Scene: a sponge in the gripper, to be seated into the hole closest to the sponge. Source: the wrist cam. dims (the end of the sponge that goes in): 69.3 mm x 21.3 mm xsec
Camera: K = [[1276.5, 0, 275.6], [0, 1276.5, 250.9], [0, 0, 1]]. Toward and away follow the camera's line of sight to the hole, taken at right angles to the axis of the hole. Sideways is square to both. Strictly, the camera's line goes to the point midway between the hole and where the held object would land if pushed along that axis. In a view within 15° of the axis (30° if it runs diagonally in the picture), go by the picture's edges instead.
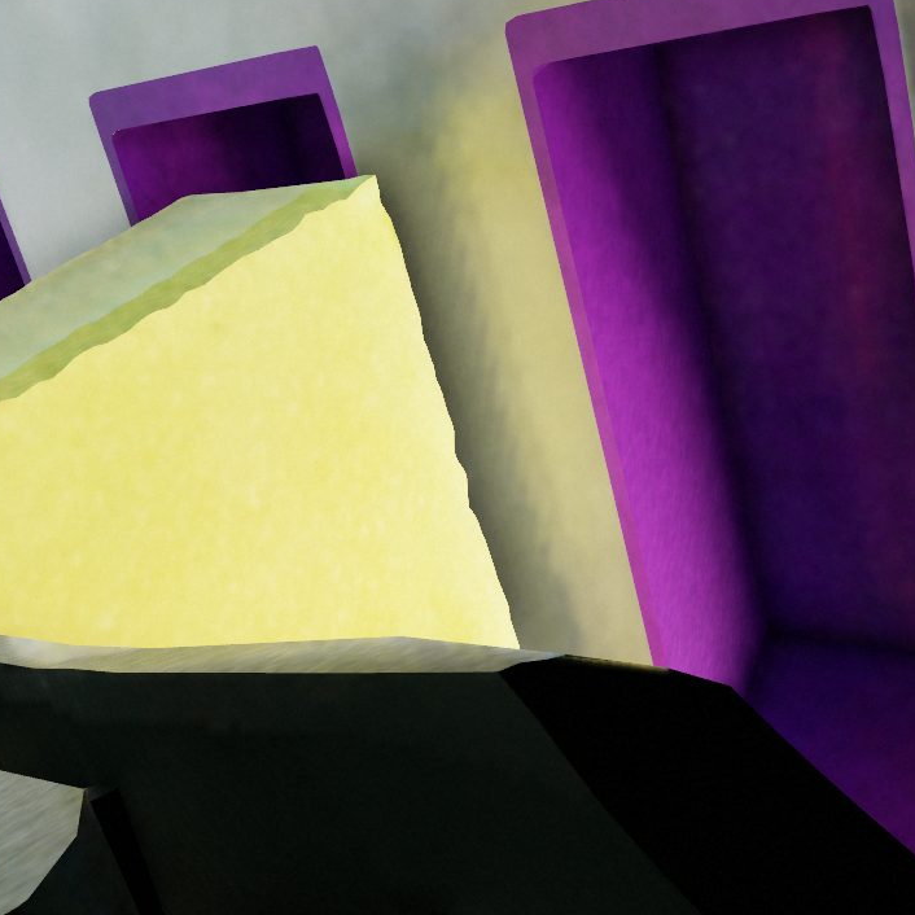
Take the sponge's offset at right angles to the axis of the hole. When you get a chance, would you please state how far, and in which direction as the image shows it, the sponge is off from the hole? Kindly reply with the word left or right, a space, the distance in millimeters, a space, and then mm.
right 9.1 mm

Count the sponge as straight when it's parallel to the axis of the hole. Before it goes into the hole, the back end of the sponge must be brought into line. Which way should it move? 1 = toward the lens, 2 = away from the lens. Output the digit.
1

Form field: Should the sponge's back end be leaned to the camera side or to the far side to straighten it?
The back end should be leaned 9° to the camera side.

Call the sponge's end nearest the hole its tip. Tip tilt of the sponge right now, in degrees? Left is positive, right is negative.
-8°

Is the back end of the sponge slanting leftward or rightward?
It slants leftward.

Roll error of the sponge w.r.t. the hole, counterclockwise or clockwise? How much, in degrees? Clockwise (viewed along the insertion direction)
1° counterclockwise
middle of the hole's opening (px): (324, 476)
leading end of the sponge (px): (402, 545)
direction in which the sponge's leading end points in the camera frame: [0.65, -0.42, 0.63]
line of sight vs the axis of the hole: 46°
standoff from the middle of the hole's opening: 4.0 mm
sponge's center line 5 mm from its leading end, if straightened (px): (377, 580)
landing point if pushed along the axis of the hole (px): (421, 519)
